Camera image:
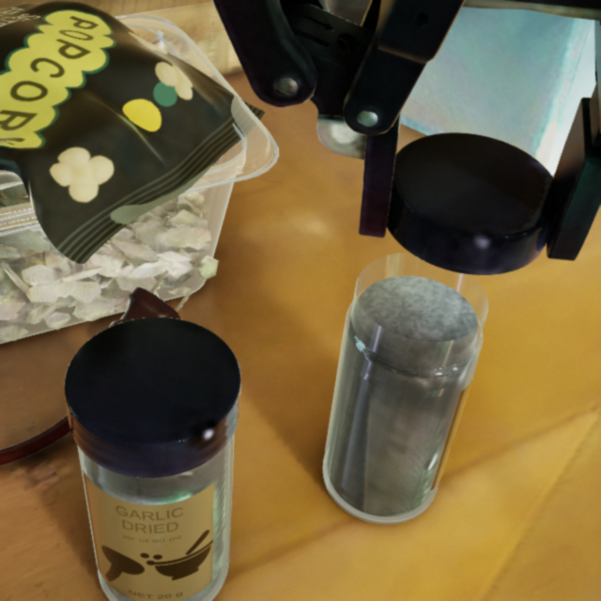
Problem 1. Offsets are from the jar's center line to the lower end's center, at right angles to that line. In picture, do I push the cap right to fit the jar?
No
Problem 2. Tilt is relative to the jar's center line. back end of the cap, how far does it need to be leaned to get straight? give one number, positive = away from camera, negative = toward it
+3°
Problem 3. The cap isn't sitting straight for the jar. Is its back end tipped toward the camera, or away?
Toward
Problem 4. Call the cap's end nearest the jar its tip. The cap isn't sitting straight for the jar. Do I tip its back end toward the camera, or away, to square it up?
Away
